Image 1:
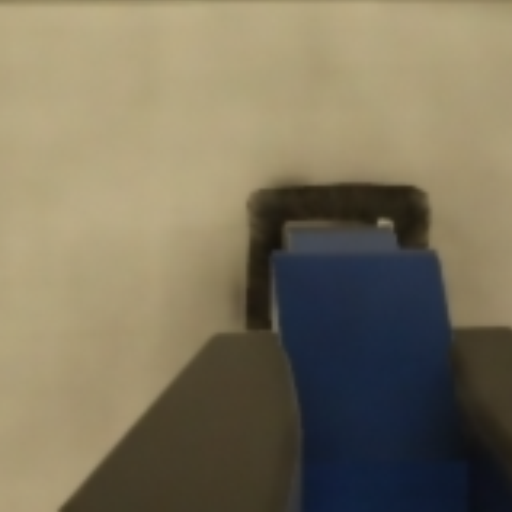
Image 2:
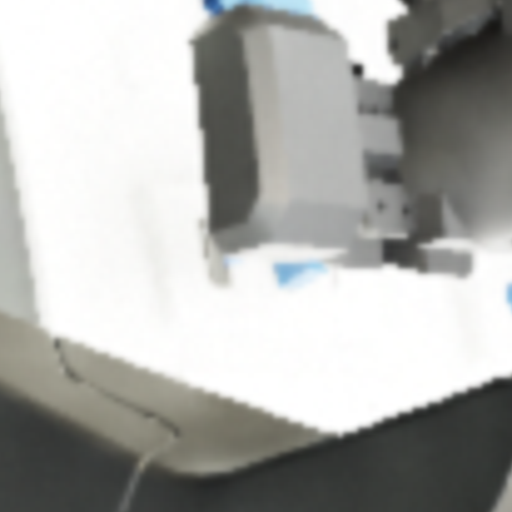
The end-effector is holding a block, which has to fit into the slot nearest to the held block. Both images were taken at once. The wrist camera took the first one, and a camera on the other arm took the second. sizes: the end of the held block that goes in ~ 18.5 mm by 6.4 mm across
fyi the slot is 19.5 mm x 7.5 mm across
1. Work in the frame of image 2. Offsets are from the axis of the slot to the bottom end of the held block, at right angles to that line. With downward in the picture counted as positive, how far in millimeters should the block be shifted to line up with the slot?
+1.9 mm
